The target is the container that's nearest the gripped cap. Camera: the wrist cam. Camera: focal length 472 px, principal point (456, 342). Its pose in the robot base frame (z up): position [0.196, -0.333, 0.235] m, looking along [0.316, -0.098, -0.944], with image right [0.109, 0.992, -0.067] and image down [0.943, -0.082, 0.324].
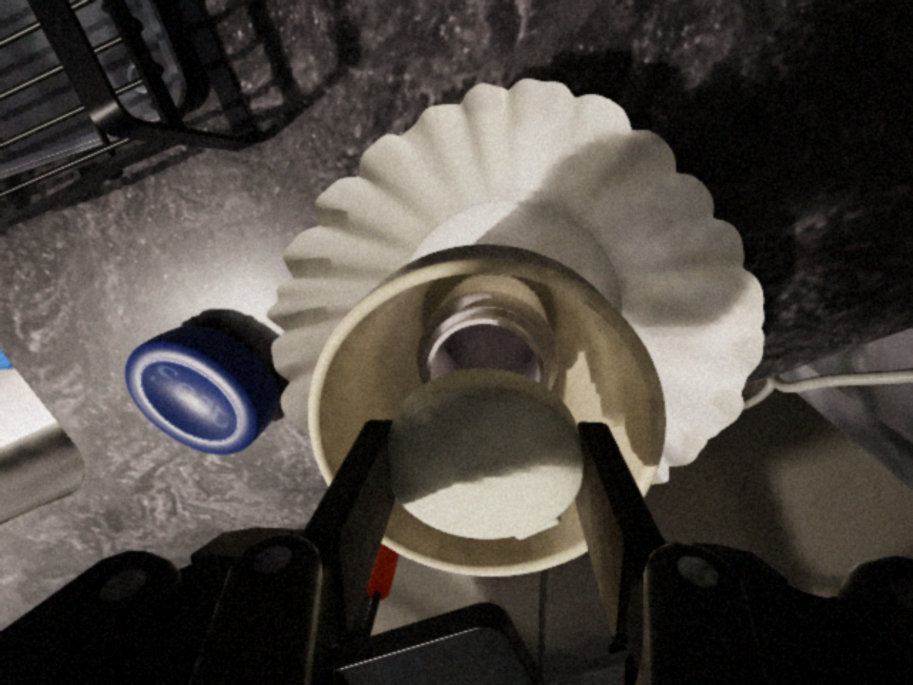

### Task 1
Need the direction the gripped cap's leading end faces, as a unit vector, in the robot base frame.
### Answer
[-0.17, 0.01, -0.99]
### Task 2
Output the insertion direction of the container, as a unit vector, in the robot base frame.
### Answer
[0.00, 0.00, -1.00]
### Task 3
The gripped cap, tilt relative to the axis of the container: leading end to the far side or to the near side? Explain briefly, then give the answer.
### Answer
If it were straight, the gripped cap would be seen about 32° from end-on
It's seen about 41° from end-on
Its rear end leans 41 - 32 = 9° to the far side, so its leading end points to the near side
=> near side
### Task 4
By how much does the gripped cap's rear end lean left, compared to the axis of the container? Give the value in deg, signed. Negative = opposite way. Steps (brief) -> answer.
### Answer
Leading end at (483, 448)
10 mm back along its center line: (482, 480)
If it were straight, that would be at (482, 473)
The difference has a component of 0.3 px right
At about 4.79 px/mm, that's 0.3 / 4.79 = 0.1 mm
Its rear end leans asin(0.1 / 10) = 1° that way, so its leading end points left
=> -1
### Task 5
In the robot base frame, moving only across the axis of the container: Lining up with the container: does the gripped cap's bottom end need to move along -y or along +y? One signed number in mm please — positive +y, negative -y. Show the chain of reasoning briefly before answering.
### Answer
Move right ≈ -0.6 mm, along [0.12, 0.99, 0.00]
Move to the far side ≈ 0.3 mm, along [0.99, -0.12, 0.00]
y: -0.6 × 0.99 + 0.3 × -0.12 = -0.6 mm
=> -0.6
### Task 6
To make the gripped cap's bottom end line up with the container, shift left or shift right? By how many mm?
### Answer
0.6 mm left
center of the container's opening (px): (481, 436)
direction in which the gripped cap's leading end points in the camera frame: [0.06, -0.48, 0.88]
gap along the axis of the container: 5.5 mm
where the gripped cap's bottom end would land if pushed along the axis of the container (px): (483, 435)
